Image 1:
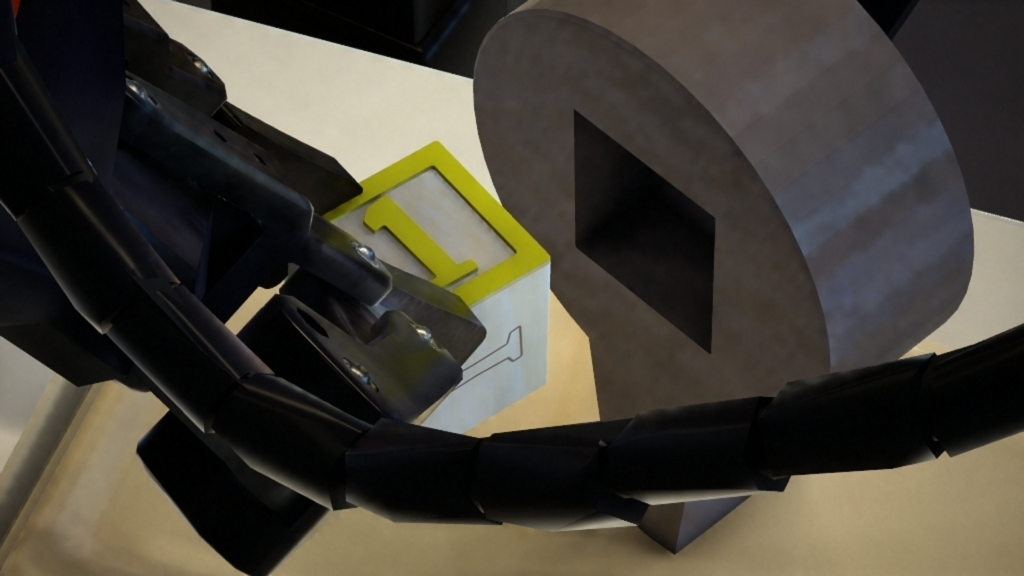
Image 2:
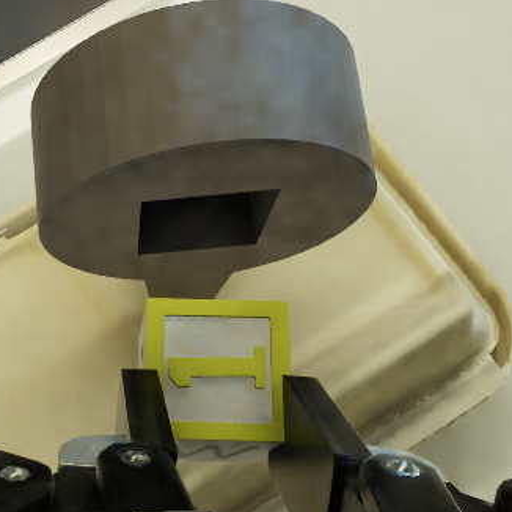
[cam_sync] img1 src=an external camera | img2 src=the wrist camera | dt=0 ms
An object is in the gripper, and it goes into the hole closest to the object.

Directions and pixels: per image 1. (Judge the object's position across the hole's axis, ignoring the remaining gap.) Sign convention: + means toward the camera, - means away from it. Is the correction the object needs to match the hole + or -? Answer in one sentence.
The correction is -.
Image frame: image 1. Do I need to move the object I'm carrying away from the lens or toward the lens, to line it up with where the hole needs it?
I need to move it away from the lens.
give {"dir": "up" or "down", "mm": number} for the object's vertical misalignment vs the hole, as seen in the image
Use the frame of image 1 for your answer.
{"dir": "up", "mm": 10}
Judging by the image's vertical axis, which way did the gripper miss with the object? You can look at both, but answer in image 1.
Up
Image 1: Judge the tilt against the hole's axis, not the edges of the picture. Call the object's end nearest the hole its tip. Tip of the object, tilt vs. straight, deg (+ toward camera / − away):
2°
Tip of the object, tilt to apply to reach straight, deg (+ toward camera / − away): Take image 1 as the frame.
-2°
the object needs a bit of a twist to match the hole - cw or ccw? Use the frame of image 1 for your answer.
ccw
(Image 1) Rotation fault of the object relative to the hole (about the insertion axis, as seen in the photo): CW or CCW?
CW
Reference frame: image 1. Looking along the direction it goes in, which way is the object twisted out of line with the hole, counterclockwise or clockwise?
It's twisted 2° clockwise out of line.
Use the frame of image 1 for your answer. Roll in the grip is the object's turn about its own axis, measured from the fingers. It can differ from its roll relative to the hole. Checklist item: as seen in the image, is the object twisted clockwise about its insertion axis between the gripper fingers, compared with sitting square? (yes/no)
No
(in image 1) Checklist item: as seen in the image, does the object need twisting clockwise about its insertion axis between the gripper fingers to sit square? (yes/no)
Yes
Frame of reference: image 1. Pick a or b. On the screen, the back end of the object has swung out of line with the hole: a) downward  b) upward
b
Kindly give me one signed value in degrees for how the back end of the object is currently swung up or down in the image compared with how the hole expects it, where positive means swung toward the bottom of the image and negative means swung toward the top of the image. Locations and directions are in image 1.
-6°
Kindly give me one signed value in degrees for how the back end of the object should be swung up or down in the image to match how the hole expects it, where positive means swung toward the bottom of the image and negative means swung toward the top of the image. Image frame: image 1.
+6°
